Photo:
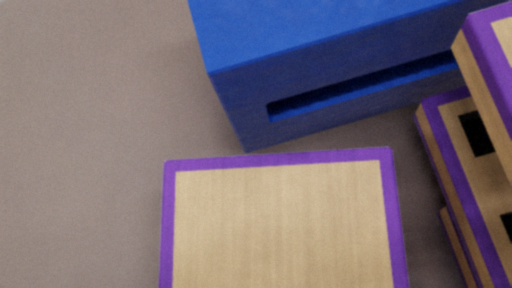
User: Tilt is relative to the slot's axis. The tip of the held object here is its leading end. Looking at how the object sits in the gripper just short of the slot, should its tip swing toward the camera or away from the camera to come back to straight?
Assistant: Its tip should swing 5° toward the camera.
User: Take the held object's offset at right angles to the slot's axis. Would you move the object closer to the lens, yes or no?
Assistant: No
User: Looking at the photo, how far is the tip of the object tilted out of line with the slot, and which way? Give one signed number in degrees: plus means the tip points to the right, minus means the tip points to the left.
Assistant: 13°
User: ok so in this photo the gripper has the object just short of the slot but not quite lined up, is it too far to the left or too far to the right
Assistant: too far to the left
